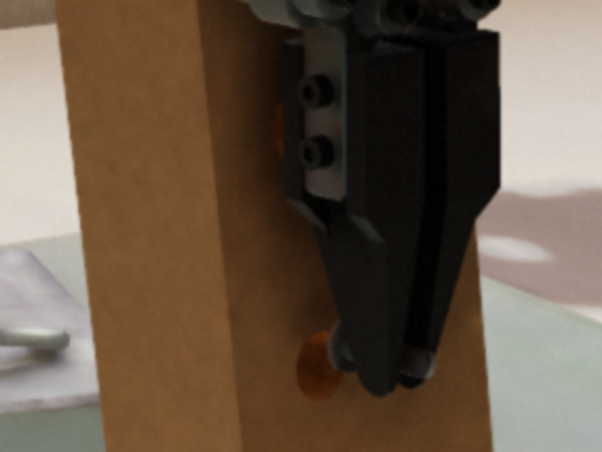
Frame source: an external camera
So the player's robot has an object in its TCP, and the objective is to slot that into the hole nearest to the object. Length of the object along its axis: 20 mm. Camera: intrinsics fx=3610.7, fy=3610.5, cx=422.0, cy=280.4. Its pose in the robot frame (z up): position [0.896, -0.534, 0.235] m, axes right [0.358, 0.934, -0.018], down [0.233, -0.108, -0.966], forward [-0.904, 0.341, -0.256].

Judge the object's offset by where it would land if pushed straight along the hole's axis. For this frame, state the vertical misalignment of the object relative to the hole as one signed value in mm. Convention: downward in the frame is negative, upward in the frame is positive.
+4.7 mm
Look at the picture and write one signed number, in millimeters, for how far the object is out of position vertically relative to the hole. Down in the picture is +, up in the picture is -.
-4.7 mm
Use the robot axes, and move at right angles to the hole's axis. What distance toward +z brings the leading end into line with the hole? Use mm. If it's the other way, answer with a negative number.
-5.2
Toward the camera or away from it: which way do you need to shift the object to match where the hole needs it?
Away
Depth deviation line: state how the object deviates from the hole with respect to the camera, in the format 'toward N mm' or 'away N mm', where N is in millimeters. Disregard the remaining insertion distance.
toward 2.3 mm
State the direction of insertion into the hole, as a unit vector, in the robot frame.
[-0.91, -0.40, 0.00]
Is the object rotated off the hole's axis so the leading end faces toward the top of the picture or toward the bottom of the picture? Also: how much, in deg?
0 deg
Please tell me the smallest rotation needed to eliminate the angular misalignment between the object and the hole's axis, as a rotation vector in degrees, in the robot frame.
[0, 0, 0]
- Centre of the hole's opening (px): (320, 366)
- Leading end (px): (339, 342)
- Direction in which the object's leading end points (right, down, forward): [-0.70, -0.17, 0.69]
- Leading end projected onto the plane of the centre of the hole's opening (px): (318, 337)
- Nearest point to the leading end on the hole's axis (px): (341, 371)
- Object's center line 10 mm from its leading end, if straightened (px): (380, 353)
